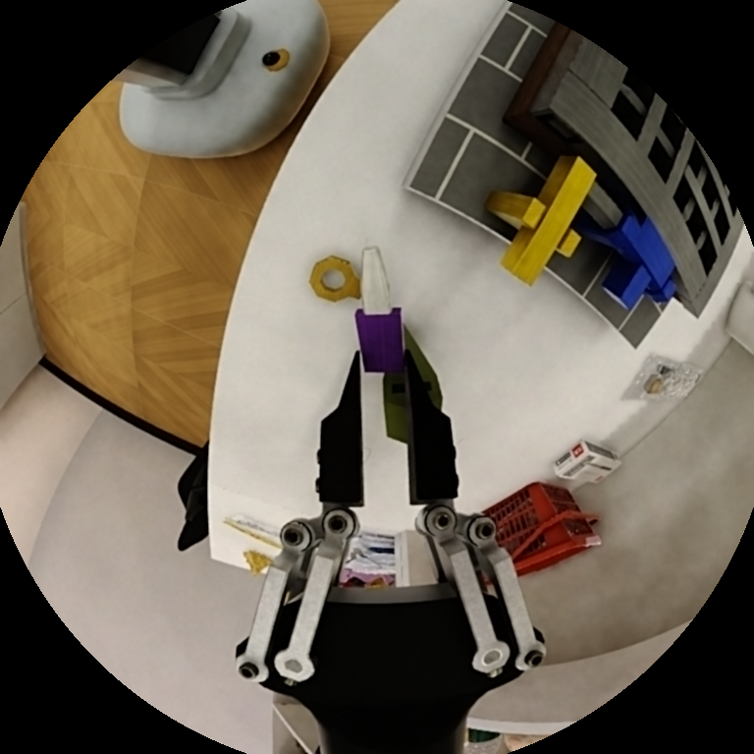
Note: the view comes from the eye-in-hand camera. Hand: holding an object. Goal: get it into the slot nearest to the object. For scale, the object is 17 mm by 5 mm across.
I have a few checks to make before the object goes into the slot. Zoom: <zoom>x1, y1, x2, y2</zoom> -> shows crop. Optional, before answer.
<zoom>280, 170, 540, 430</zoom>
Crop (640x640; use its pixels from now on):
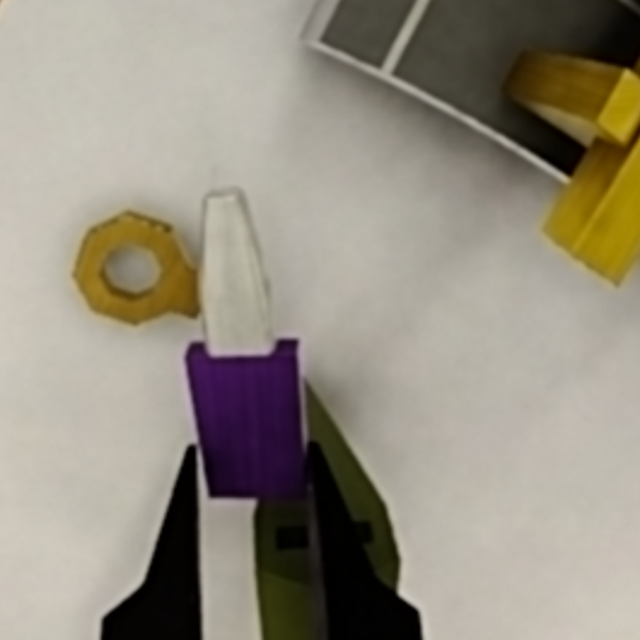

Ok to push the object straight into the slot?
Not yet. Twist the object 8 deg anticlockwise, as seen from its back end. Move the object 11.3 mm to the right and 0.7 mm further from the camera. Then guide it straight in.

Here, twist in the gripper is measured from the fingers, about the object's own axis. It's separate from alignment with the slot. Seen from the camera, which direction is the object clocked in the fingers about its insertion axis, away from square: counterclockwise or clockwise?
clockwise

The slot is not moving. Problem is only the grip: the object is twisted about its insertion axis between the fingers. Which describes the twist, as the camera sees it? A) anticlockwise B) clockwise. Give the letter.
B
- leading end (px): (258,490)
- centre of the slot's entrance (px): (324,534)
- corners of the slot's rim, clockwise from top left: (274,527), (370,520), (375,542), (276,549)
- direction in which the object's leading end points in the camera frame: [0.11, 0.75, 0.66]
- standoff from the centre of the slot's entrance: 11.6 mm
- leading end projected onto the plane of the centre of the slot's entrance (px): (262,540)
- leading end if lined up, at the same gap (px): (324,485)
